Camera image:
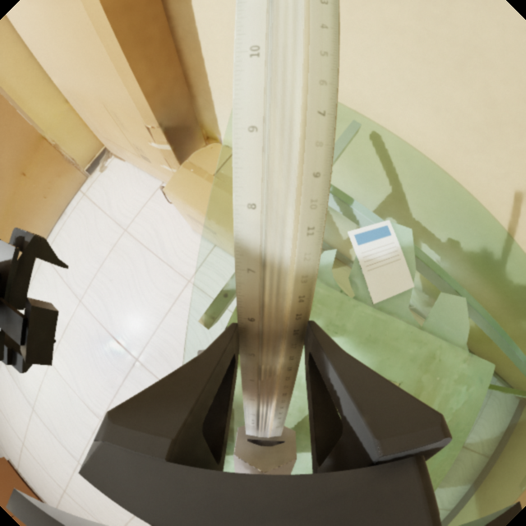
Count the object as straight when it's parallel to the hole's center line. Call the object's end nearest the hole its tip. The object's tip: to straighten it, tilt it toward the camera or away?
Toward, by 12.3°.

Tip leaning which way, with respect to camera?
Away from the camera.

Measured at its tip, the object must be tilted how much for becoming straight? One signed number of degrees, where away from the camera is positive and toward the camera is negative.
-12.3°

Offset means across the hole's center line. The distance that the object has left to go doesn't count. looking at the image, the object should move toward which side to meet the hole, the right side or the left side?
the right side

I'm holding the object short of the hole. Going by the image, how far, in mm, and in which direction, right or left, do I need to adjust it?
3.1 mm, right

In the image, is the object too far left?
Yes
